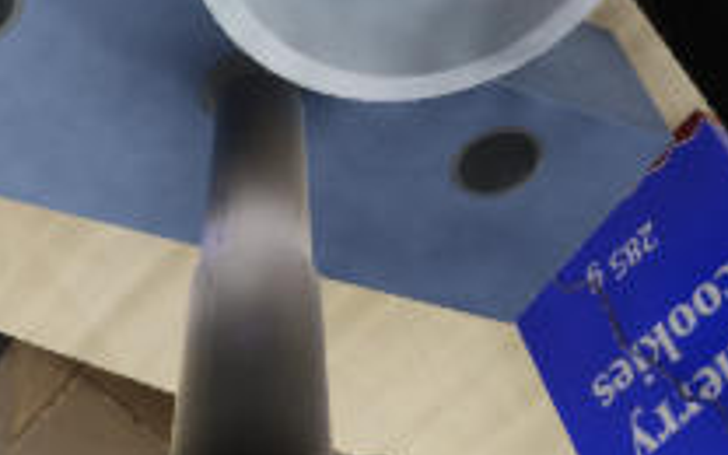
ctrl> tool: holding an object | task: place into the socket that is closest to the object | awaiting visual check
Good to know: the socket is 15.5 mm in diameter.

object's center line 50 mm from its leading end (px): [256, 243]
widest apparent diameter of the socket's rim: 91 px
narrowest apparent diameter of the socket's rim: 67 px
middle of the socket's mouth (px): [254, 88]
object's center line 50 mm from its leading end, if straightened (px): [318, 338]
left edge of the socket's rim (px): [210, 99]
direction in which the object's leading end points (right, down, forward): [0.04, -0.34, 0.94]
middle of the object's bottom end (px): [259, 110]
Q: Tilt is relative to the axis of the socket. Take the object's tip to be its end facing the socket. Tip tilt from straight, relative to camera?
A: 21.8° away from the camera.
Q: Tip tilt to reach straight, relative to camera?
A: 21.8° toward the camera.
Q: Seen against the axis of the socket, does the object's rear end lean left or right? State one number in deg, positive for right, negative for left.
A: -5.7
